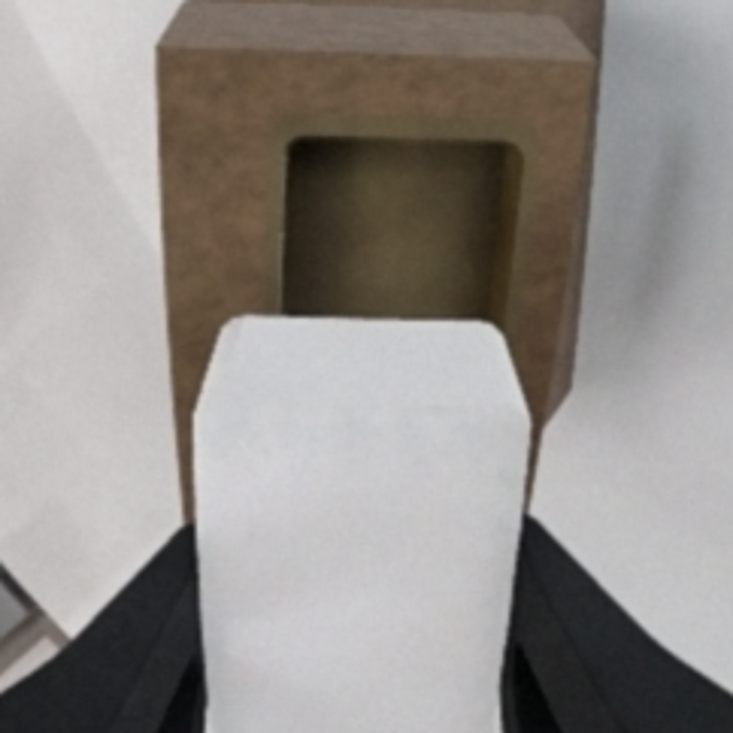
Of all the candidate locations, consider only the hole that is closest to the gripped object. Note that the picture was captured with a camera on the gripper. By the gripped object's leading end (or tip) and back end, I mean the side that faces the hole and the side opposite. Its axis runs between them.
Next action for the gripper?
Swing the gripped object's back end 9° away from the camera, pivoting on its leading end. Move the gripped object 7 mm right and 6 mm toward the camera. Then slide it straight in.
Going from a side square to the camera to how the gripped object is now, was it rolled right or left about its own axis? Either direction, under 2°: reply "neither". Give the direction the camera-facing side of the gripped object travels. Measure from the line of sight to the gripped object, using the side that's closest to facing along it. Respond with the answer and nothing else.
neither
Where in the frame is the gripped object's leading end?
(352, 508)
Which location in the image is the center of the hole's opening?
(391, 306)
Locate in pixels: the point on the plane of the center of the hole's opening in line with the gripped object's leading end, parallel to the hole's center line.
(346, 342)
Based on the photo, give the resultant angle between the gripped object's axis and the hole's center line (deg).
9°
